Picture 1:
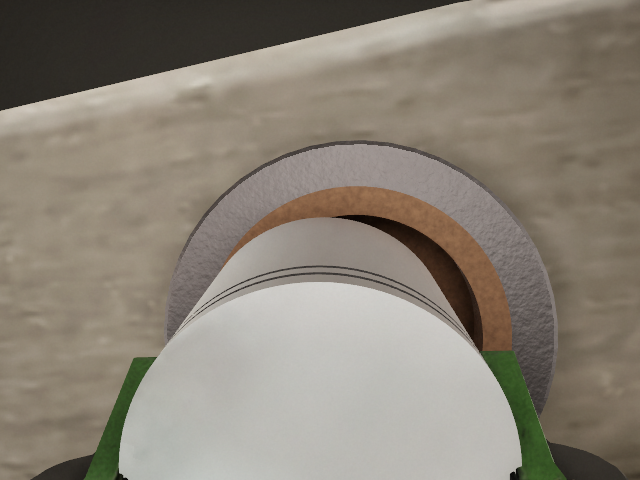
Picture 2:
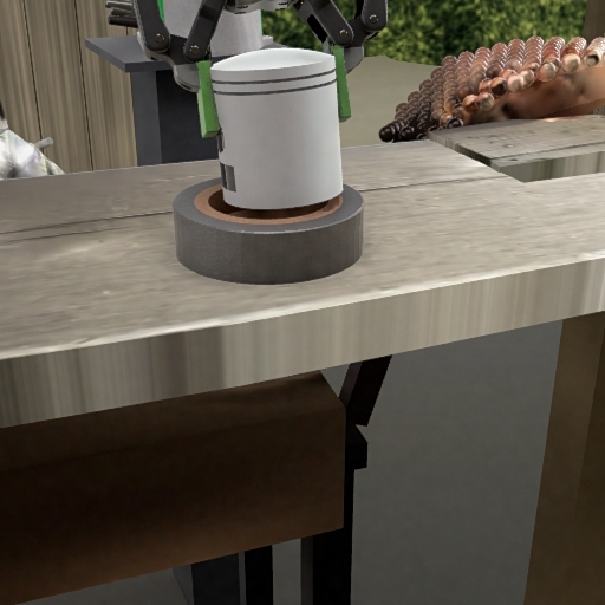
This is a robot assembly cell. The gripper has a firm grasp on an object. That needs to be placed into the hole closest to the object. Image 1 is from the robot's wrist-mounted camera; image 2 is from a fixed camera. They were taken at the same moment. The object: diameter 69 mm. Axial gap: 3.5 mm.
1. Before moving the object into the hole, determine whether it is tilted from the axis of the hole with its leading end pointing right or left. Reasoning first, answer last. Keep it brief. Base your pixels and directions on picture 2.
Leading end at (283, 192)
50 mm back along its center line: (275, 105)
If it were straight, that would be at (282, 106)
The difference has a component of 6.9 px left
At about 1.8 px/mm, that's 6.9 / 1.8 = 3.8 mm
Its back end leans asin(3.8 / 50) = 4° that way, so its leading end points right
So: Right

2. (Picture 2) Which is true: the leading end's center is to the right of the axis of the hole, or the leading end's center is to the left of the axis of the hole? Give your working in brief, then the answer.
Leading end at (283, 192), hole at (268, 199)
Gap along the axis ≈ 3.5 mm
Pushed straight in, it lands at (283, 198)
Its miss has a component of 14.7 px right
Scale that way ≈ 1.73 px/mm
Offset = 14.7 / 1.73 = 8.5 mm
So: Right

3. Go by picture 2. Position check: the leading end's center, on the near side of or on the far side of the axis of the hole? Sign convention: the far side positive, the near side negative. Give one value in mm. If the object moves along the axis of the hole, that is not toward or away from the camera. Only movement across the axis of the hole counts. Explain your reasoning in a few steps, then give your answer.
Picture 2: leading end at (283, 192), hole at (268, 199)
Picture 1: leading end at (324, 340), hole at (356, 339)
Let g be the gap along the axis, d the offset away from picture 2's camera, and s the offset to the right in picture 2
s ≈ 8.5 mm
In picture 2 it looks 3.6 mm out along the axis: 0.95 g + 0.31 d = 3.6
In picture 1 it looks 1.6 mm out along the axis: 0.24 g + 0.97 d - 0.03 s = 1.6
Solving: g = 3.4 mm, d = 1.1 mm
So: 1.1

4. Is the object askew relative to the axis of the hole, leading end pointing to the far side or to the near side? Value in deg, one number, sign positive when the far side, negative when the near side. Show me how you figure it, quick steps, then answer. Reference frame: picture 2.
If it were straight, the object would be seen about 72° from end-on
It's seen about 76° from end-on
Its back end leans 76 - 72 = 4° to the far side, so its leading end points to the near side
So: -4
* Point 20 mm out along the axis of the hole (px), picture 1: (353, 358)
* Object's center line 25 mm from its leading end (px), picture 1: (323, 373)
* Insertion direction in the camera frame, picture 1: [0.08, -0.10, 0.99]
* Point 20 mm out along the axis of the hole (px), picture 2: (268, 165)
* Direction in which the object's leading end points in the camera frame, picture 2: [0.08, 0.93, 0.36]
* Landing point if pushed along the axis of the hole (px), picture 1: (325, 337)
